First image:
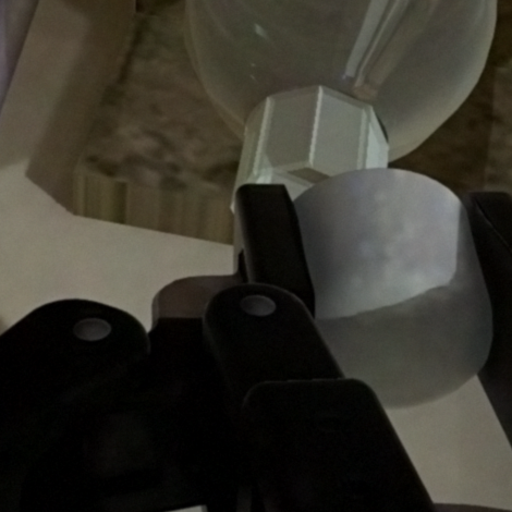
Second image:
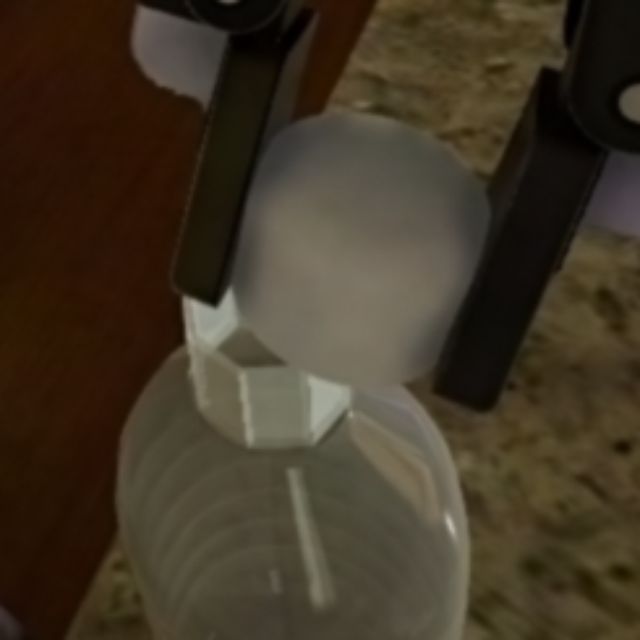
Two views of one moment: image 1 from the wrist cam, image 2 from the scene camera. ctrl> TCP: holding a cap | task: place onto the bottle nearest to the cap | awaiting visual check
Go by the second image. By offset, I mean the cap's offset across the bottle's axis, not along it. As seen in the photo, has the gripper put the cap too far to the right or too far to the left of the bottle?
It has put it too far to the right.
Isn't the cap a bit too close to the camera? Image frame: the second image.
Yes
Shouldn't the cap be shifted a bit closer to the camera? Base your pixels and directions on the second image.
No
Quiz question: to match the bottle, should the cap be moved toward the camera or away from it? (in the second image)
Away from it
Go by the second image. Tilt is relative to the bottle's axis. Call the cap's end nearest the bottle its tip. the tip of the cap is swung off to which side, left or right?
left
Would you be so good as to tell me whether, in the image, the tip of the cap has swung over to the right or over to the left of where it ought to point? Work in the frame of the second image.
It has swung 10.7° over to the left.
